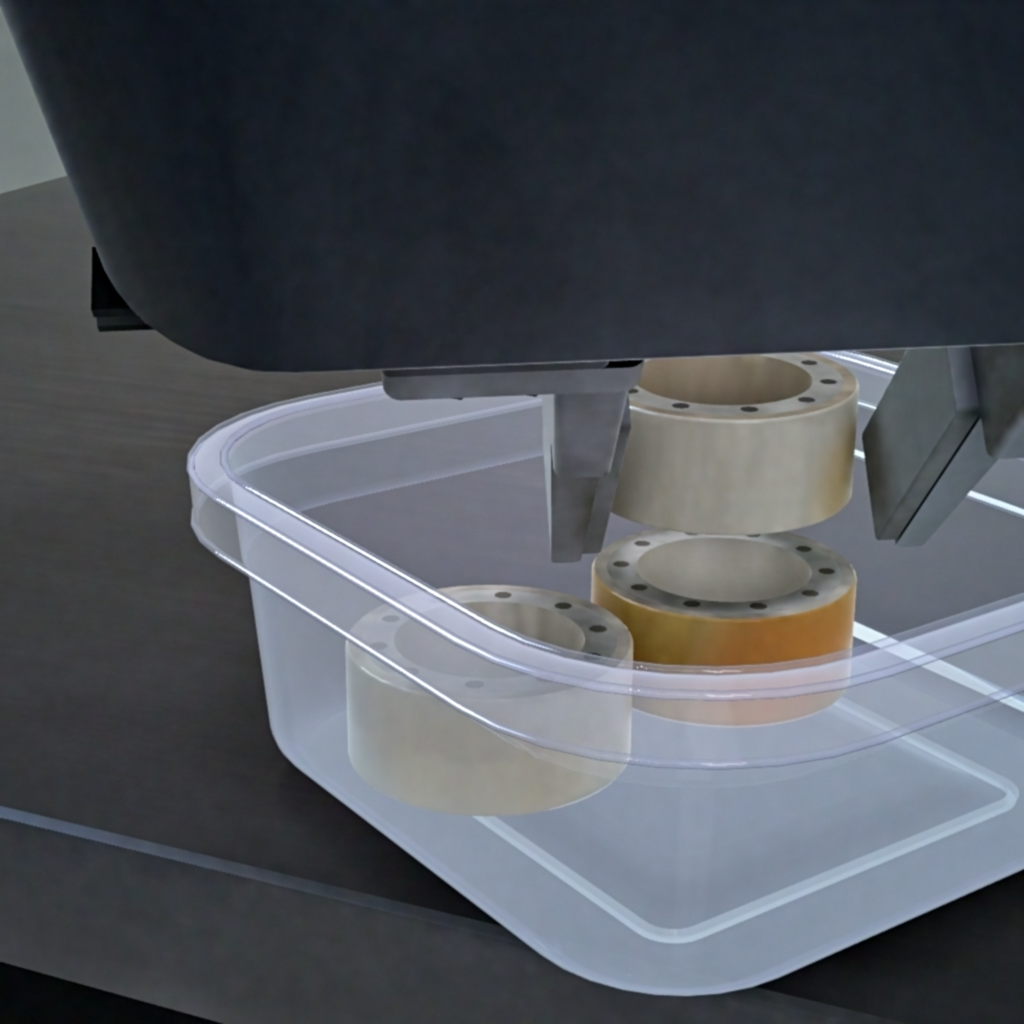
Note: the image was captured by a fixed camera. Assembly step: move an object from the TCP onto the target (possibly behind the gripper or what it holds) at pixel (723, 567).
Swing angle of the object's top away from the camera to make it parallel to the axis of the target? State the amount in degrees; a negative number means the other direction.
+1.4
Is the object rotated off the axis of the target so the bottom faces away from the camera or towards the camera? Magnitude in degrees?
1.4° away
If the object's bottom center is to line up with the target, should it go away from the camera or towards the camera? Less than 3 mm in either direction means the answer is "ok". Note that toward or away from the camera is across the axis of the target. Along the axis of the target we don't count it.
ok
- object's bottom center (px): (717, 487)
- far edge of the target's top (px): (725, 522)
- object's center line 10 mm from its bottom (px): (719, 425)
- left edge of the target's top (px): (591, 561)
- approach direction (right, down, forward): [0.00, 0.94, 0.34]
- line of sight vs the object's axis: 69.6°
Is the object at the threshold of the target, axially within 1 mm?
no
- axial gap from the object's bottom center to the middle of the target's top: 12.8 mm
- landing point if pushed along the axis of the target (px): (713, 564)
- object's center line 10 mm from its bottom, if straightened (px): (719, 425)
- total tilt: 1.4°
